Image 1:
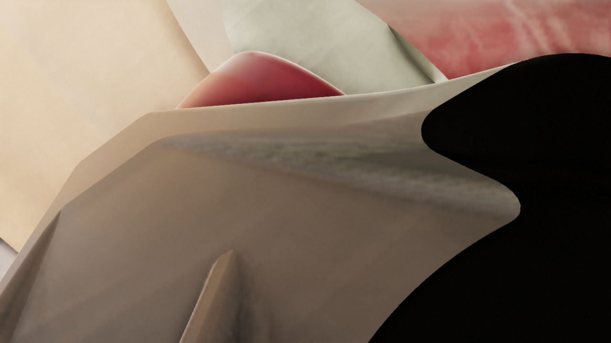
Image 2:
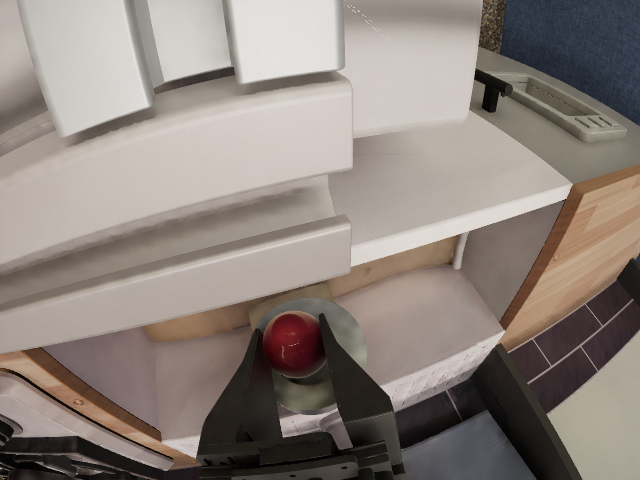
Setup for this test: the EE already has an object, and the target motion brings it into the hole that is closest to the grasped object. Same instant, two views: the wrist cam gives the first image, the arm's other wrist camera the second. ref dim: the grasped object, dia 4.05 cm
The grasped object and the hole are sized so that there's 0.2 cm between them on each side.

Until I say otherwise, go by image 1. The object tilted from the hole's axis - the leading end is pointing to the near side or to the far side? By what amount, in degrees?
Near side, 1 degree

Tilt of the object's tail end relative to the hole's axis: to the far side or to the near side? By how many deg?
Far side, 1 degree

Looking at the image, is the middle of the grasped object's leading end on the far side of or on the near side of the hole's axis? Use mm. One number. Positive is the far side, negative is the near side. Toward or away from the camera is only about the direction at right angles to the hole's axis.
+5.4

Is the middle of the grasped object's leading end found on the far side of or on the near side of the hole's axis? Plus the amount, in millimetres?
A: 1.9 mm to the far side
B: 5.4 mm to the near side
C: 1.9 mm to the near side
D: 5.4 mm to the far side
D

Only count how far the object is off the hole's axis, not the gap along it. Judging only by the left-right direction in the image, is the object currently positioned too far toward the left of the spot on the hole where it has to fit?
No

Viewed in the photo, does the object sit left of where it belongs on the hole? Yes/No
No

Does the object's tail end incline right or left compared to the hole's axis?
Right

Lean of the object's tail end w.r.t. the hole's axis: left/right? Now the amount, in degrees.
Right, 2 degrees
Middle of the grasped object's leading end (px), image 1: [351, 172]
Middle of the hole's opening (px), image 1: [356, 140]
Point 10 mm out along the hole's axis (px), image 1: [295, 201]
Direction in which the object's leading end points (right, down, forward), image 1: [0.68, -0.70, 0.22]
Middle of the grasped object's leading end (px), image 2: [297, 347]
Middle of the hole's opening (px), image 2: [306, 351]
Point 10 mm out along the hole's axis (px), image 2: [305, 346]
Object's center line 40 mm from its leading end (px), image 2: [288, 328]
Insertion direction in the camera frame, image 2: [0.03, 0.56, 0.83]
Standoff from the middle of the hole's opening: 1.4 mm
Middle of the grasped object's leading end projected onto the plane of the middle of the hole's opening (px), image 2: [297, 348]
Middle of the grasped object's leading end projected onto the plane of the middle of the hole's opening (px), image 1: [359, 164]
